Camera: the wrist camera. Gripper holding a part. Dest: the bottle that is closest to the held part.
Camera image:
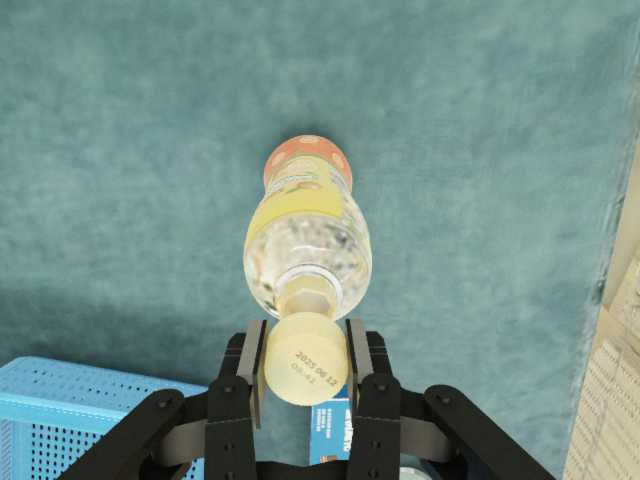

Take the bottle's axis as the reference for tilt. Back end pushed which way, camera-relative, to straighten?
Away from the camera.

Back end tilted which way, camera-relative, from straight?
Toward the camera.

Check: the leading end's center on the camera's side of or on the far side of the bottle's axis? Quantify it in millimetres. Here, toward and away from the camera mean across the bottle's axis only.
Far side, 0.3 mm

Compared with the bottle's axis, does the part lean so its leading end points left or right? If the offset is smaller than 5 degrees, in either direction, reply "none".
none
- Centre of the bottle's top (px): [307, 313]
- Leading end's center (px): [306, 347]
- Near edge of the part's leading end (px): [306, 311]
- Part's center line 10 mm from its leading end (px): [306, 361]
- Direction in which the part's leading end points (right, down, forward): [-0.01, -0.33, 0.94]
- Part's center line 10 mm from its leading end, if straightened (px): [306, 363]
